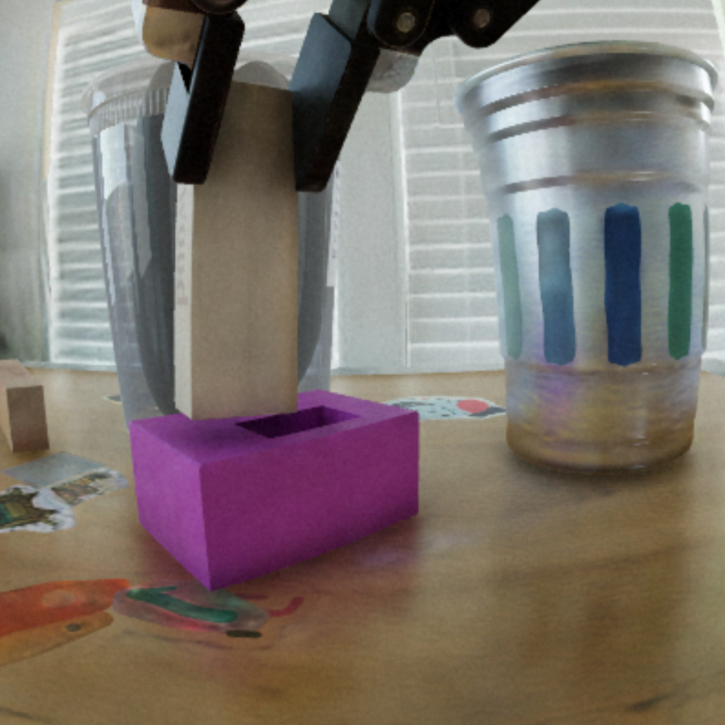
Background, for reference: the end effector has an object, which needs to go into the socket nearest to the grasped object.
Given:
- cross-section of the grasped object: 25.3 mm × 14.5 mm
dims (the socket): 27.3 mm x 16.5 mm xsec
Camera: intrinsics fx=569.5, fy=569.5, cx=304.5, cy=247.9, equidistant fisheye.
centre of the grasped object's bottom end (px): [235, 411]
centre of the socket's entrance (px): [298, 420]
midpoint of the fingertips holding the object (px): [241, 165]
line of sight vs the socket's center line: 75°
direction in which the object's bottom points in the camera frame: [0.00, 1.00, -0.09]
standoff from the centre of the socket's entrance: 0.005 m
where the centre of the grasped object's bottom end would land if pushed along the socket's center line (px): [236, 430]

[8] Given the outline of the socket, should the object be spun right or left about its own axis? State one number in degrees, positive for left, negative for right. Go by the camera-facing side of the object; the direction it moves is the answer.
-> -9

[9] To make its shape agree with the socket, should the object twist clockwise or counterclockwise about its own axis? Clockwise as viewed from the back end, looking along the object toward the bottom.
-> counterclockwise

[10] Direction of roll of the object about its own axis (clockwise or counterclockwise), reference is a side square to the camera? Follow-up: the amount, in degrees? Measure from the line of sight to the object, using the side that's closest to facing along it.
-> counterclockwise, 20°

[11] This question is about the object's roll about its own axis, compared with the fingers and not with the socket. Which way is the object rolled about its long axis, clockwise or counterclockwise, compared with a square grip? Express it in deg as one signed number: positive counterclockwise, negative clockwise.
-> 1

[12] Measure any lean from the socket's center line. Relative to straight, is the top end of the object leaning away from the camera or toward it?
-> It leans 3 degrees away from the camera.

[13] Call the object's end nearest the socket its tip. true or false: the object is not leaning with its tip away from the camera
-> true

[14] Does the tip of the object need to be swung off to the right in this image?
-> Yes.

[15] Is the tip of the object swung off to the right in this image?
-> No.

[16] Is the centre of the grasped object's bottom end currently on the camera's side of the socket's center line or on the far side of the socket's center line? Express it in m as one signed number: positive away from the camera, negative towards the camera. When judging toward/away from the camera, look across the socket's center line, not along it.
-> -0.006

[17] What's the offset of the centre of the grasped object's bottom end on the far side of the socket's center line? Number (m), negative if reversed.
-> -0.006
